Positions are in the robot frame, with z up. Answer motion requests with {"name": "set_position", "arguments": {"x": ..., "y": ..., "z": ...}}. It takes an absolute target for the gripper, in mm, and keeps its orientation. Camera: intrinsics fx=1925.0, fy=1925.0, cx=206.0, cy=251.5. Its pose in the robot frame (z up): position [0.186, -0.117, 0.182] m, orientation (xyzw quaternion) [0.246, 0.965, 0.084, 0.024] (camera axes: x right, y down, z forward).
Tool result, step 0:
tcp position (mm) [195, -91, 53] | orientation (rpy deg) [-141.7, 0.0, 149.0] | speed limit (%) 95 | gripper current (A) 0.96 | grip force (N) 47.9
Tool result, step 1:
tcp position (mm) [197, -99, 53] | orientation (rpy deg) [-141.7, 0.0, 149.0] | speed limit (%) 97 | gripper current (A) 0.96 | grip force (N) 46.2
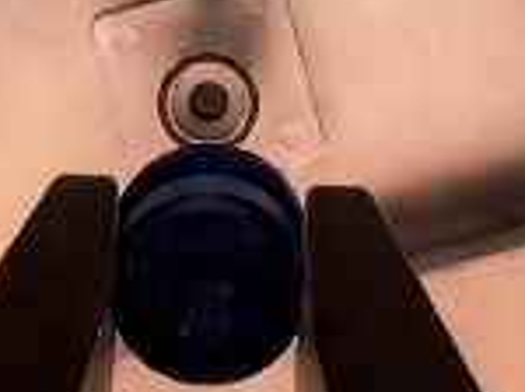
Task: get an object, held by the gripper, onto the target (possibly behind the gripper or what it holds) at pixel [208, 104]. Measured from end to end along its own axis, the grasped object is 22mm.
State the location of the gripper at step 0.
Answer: [195, -91, 53]
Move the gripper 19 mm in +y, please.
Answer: {"name": "set_position", "arguments": {"x": 197, "y": -80, "z": 53}}
